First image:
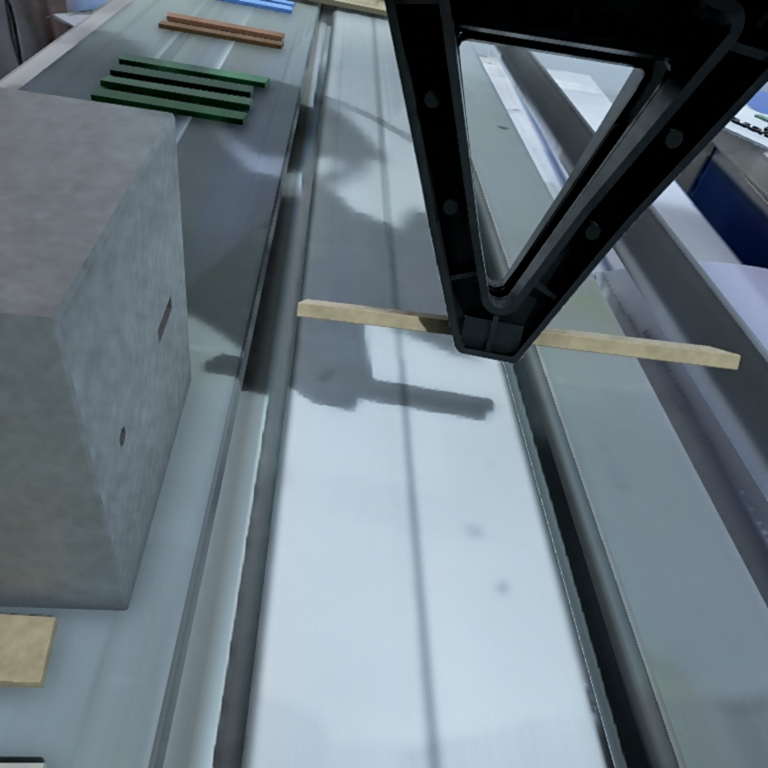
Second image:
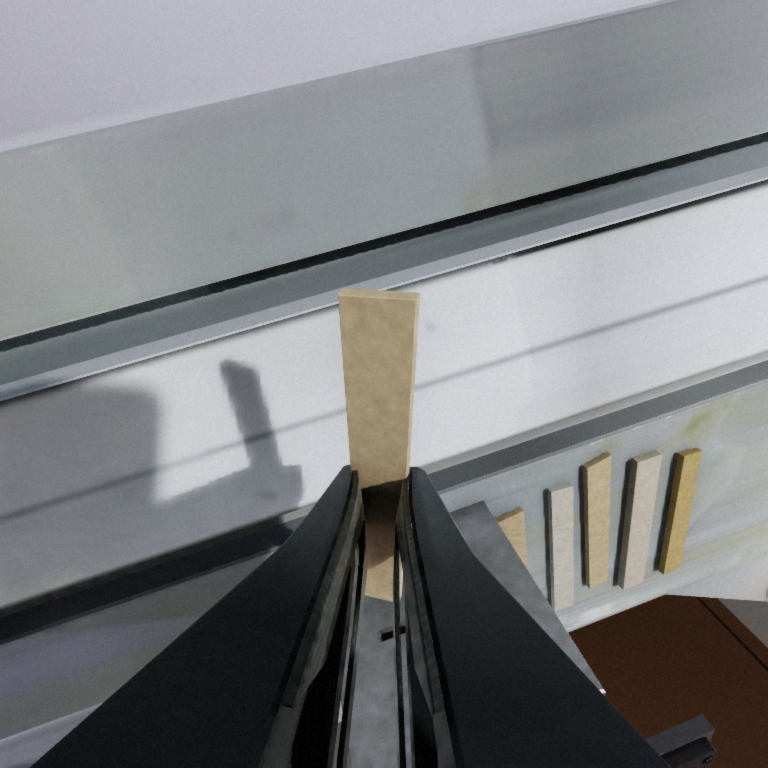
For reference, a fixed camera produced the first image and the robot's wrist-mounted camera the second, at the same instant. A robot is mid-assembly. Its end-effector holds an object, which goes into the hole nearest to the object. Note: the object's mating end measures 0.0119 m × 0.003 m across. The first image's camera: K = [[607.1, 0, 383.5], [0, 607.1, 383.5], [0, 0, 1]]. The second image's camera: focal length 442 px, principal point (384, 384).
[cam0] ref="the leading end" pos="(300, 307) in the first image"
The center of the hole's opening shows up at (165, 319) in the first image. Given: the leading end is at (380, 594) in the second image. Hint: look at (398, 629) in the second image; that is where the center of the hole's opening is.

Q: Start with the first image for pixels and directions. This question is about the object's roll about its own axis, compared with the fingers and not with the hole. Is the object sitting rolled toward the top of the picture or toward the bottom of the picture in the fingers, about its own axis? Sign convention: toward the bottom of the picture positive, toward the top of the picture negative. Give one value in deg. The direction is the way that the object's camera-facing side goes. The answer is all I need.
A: -14

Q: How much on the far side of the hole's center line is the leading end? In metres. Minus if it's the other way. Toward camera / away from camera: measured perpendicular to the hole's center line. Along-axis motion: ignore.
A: -0.003

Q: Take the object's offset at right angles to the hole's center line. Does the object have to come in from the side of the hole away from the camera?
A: No

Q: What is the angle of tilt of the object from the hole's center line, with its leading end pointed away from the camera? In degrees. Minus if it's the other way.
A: 13

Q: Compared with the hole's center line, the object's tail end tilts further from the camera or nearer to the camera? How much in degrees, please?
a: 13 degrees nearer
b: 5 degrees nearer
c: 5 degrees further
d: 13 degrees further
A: a

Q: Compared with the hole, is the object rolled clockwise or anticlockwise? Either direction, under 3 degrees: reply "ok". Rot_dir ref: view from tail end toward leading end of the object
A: clockwise

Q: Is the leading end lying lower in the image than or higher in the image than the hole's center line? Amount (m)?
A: higher, 0.006 m

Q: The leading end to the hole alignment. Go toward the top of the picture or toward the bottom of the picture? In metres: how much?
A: down, 0.006 m

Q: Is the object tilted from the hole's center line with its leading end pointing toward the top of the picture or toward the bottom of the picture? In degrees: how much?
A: up, 1 degree

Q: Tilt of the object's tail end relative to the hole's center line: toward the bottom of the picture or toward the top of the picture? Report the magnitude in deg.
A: down, 1 degree

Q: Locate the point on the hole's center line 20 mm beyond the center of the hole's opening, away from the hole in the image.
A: (257, 328)

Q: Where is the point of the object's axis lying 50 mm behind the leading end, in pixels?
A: (527, 334)

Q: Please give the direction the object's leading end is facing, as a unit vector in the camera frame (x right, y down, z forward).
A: [-0.99, -0.13, 0.08]

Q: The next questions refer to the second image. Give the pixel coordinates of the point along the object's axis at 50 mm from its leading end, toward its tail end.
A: (378, 469)

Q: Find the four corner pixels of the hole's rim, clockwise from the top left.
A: (378, 631), (414, 617), (418, 627), (381, 641)

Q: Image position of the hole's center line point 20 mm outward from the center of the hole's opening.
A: (385, 592)

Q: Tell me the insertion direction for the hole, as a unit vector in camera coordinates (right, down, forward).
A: [0.22, 0.83, 0.51]

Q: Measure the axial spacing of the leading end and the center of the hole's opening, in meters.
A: 0.029 m

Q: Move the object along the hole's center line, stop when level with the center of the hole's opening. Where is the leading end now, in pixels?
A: (401, 649)

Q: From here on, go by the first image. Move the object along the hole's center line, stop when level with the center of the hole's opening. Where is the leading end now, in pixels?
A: (163, 292)
